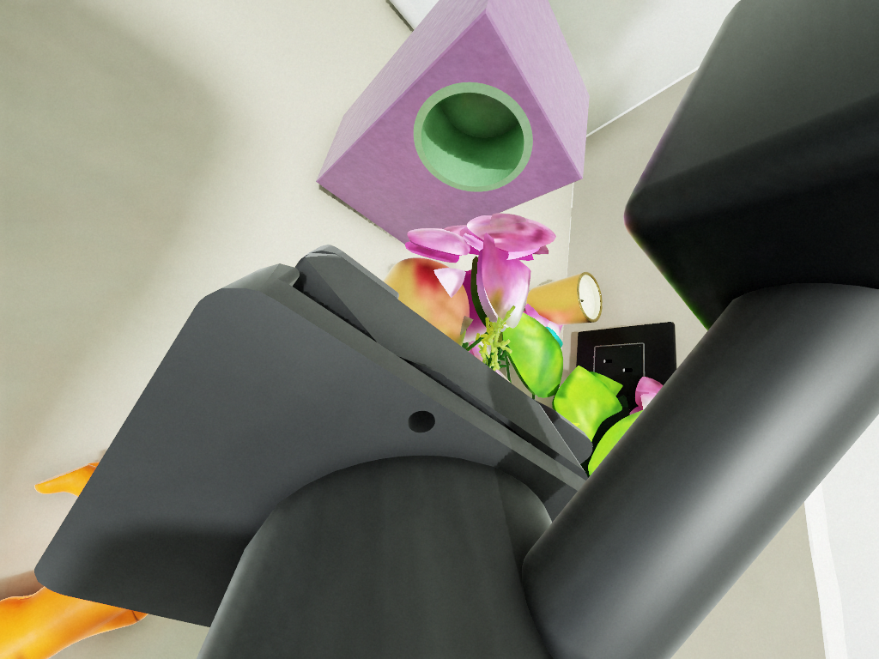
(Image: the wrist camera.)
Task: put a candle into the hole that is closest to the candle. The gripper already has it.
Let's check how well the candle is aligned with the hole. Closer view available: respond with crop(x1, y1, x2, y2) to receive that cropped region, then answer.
crop(260, 10, 650, 400)
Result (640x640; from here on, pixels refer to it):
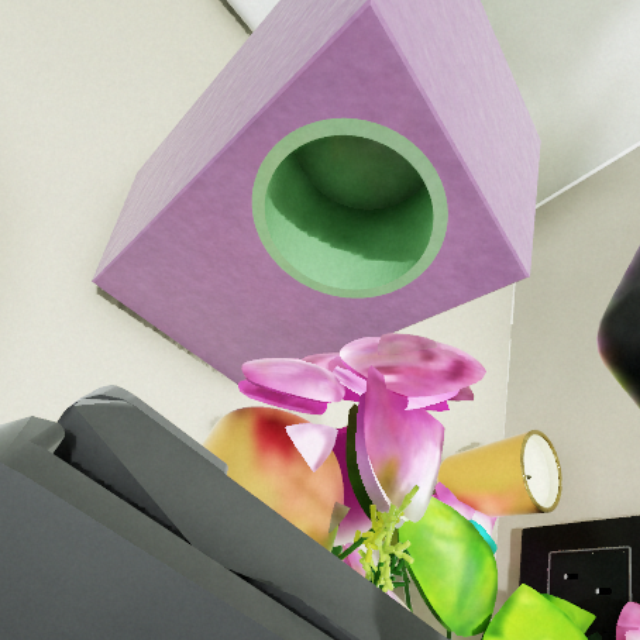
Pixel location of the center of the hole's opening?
(346, 224)
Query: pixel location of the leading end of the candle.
(281, 460)
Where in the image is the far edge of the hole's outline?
(331, 286)
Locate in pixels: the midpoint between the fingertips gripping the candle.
(235, 540)
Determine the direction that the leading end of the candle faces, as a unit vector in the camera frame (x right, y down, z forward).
[0.32, -0.78, 0.53]
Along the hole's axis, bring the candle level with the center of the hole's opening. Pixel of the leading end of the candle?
(321, 295)
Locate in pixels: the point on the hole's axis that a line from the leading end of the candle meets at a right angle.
(302, 415)
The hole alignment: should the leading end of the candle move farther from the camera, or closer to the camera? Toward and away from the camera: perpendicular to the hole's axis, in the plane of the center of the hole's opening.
closer
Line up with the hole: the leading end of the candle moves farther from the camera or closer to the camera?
closer
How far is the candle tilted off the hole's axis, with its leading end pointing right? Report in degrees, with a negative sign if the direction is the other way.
+9
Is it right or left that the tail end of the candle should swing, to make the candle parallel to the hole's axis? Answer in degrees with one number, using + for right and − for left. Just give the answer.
+9
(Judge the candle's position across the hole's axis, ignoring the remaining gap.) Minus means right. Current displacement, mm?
2.9 mm
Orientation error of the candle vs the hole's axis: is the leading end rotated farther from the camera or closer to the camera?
farther
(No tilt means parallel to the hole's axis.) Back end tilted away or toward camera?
toward
